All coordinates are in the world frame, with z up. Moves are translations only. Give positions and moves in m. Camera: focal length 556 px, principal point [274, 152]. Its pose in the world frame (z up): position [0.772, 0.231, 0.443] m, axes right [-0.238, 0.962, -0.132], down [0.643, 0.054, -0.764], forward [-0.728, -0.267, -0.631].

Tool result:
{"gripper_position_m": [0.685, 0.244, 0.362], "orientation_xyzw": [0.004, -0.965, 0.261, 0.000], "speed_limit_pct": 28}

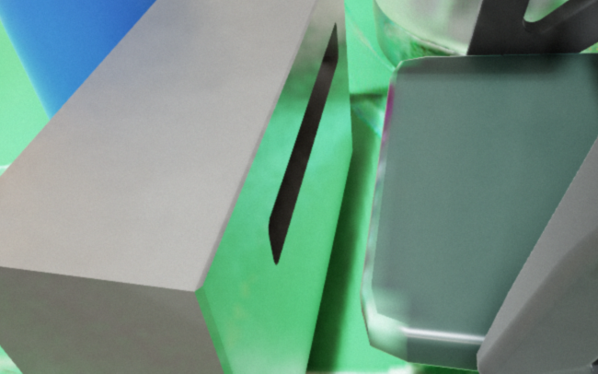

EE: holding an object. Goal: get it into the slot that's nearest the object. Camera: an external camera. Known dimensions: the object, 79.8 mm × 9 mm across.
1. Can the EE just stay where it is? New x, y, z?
[0.685, 0.244, 0.362]
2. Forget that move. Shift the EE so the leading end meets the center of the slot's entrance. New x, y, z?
[0.662, 0.225, 0.357]
